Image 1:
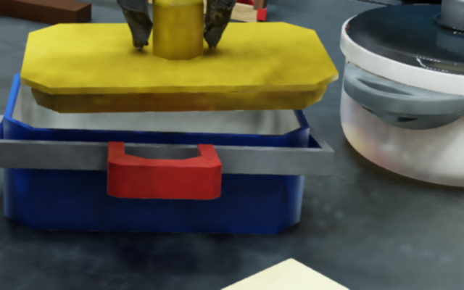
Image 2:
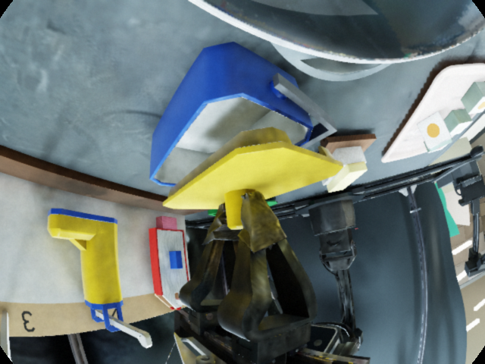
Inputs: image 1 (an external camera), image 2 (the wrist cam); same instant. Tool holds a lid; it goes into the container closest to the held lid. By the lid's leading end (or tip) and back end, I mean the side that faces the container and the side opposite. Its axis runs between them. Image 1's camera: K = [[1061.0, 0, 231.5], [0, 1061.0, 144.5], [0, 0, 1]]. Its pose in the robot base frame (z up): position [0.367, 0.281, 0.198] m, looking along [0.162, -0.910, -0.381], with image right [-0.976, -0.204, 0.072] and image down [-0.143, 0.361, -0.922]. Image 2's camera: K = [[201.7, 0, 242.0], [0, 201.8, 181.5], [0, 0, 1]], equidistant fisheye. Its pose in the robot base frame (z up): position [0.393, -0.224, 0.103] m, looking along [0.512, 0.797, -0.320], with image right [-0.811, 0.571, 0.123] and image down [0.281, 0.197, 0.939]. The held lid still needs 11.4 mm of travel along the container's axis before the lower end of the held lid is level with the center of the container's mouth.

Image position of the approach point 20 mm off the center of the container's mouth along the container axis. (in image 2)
(222,188)
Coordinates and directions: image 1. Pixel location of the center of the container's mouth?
(156,99)
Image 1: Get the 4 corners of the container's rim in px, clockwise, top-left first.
(22,67), (281,76), (307,135), (7,126)
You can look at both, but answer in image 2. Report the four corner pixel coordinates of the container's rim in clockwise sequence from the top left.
(220,89), (318,134), (219,190), (149,183)
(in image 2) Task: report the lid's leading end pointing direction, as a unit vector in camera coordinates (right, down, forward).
[-0.12, -0.96, 0.27]
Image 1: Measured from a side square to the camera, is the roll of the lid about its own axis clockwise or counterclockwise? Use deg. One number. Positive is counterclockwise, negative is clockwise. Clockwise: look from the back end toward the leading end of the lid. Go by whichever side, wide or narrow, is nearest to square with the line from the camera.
3.7
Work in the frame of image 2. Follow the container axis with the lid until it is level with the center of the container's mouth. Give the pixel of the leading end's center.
(236,158)
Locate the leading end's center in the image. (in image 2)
(238,174)
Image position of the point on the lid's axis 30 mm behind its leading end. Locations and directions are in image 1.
(177,11)
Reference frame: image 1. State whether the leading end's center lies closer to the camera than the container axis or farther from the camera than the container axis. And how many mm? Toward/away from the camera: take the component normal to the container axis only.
closer, 8.4 mm
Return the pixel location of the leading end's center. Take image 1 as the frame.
(177,81)
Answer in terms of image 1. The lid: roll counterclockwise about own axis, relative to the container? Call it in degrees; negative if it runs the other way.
0.6
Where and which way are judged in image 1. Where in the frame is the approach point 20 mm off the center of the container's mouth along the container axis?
(158,54)
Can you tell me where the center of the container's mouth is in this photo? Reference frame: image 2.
(219,161)
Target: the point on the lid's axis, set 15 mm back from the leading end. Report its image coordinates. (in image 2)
(240,195)
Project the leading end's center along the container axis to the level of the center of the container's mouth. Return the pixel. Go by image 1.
(176,107)
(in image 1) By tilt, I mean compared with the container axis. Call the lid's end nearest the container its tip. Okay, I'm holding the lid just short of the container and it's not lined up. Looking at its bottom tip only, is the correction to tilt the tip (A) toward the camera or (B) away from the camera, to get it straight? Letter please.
A
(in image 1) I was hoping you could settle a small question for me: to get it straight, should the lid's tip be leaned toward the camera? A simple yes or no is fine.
Yes
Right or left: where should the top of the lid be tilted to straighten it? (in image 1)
right
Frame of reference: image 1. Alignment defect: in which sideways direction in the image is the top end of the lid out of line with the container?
Left
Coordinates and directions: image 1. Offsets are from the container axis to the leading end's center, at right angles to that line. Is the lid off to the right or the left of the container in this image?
The right
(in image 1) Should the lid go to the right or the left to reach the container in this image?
The left
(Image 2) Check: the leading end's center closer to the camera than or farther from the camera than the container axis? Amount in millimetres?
closer, 0.9 mm
